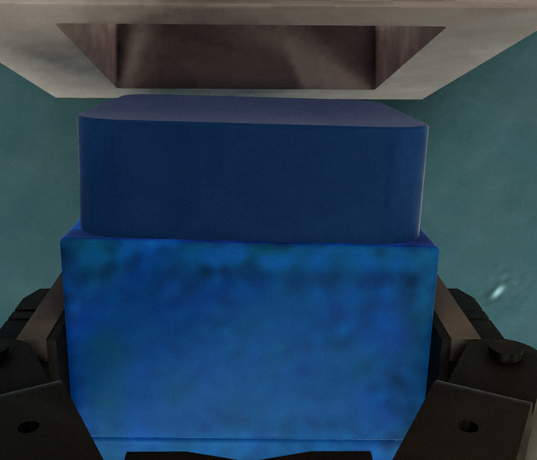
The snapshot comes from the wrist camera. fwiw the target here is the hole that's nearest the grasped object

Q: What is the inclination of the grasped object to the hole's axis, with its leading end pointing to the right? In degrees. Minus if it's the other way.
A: 1

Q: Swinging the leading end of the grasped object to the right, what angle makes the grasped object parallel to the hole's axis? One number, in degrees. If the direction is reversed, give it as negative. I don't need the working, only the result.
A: -1
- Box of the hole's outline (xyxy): [54, 23, 447, 89]

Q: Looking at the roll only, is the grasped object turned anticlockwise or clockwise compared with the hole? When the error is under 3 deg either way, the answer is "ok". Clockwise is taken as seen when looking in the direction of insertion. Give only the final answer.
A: ok

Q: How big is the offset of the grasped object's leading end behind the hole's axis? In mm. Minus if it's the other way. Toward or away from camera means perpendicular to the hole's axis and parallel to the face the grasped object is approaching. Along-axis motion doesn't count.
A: -4.5

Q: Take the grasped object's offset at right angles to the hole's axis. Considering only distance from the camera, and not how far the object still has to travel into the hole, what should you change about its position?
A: Move it farther from the camera
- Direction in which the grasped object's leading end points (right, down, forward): [0.02, -0.97, -0.25]
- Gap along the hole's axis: 9.4 mm
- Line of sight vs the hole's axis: 78 deg
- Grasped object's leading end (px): (252, 105)
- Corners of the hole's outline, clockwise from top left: (54, 23), (447, 26), (374, 89), (117, 88)
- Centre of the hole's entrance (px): (248, 63)
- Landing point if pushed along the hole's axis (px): (252, 59)
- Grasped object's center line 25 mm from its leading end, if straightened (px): (253, 229)

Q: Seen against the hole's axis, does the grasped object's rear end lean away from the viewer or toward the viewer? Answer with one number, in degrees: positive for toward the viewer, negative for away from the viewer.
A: -13
